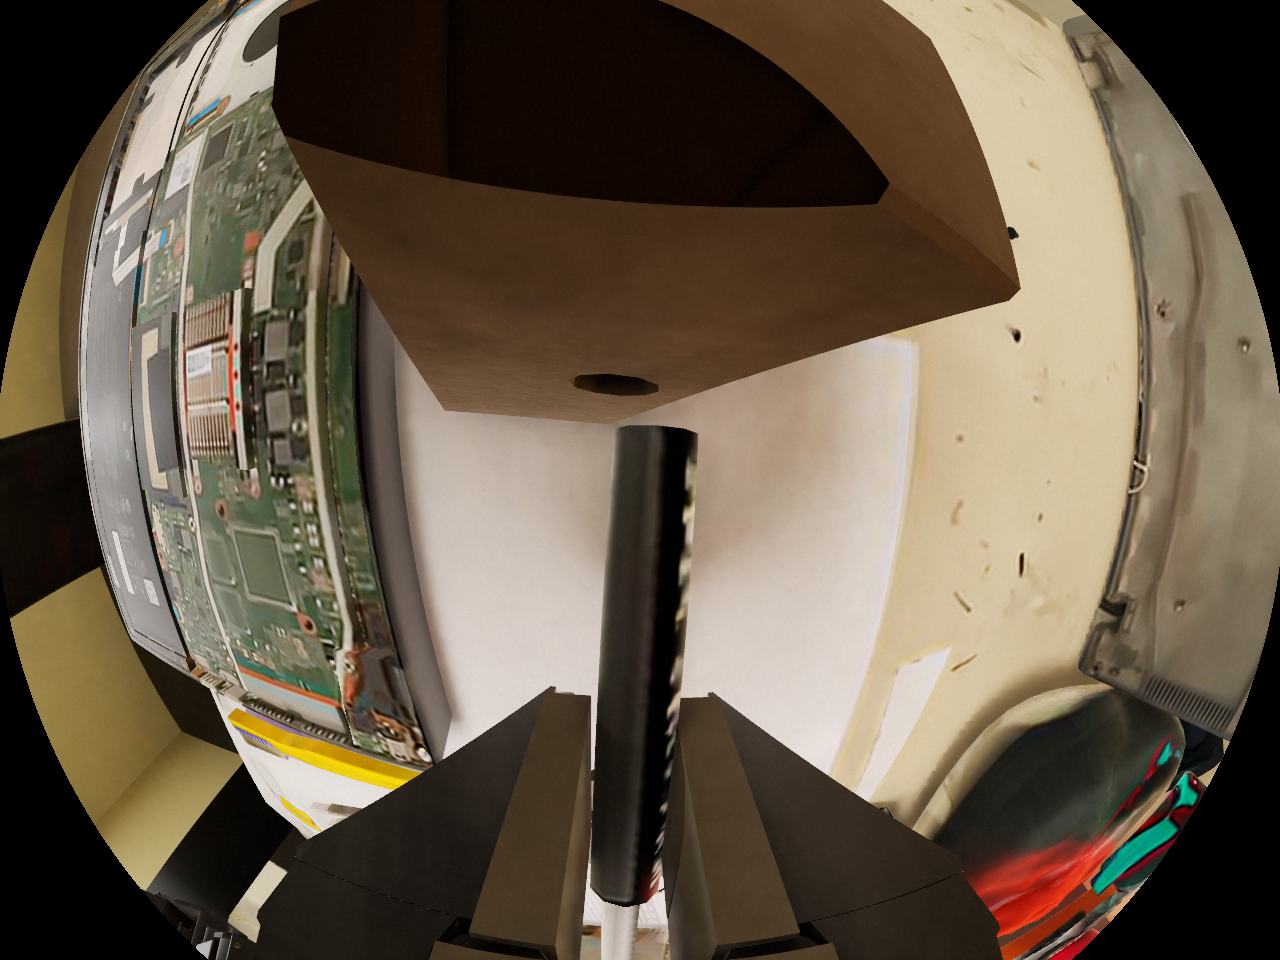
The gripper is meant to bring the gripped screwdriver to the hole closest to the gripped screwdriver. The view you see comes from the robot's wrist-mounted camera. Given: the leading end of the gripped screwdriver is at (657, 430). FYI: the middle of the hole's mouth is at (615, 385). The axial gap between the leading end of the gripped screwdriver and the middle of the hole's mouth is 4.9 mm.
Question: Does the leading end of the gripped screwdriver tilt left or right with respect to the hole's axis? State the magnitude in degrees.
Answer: 0 degrees
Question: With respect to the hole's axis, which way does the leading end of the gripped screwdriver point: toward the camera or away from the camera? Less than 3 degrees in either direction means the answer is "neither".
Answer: neither
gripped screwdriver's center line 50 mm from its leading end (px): (632, 801)
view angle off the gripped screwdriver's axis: 84 degrees
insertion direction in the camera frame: [0.06, -1.00, 0.00]
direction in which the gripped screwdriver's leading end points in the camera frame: [0.06, -1.00, -0.02]
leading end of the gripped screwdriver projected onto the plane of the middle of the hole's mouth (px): (660, 388)
